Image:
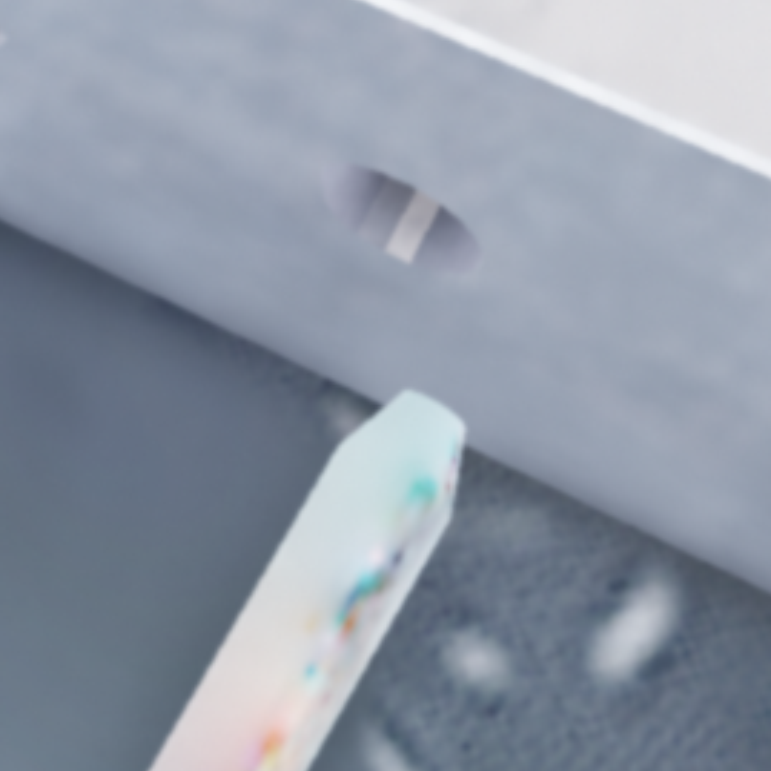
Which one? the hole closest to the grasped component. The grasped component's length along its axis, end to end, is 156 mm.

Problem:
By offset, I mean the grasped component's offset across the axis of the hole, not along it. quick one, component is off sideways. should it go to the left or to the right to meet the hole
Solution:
to the left
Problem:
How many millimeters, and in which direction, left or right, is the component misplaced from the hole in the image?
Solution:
7 mm, right
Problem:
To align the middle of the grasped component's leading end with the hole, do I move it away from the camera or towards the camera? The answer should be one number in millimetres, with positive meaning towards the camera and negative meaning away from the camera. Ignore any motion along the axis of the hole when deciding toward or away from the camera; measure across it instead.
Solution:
-2
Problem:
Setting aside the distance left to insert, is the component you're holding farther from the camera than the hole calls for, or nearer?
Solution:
Nearer
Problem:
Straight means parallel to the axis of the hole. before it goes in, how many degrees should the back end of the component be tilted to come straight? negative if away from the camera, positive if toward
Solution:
+5°
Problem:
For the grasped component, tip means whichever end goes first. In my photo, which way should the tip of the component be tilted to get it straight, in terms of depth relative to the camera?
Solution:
Away from the camera
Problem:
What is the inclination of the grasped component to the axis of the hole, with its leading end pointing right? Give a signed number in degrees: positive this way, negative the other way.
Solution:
3
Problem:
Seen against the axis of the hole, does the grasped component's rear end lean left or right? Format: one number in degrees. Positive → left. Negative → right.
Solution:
3
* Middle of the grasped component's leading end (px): [433, 410]
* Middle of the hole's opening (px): [396, 218]
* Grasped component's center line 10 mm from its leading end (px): [345, 565]
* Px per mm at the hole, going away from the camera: 6.5
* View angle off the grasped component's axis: 76°
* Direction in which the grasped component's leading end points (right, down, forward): [0.52, -0.77, 0.36]
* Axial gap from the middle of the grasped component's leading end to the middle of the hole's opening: 10 mm
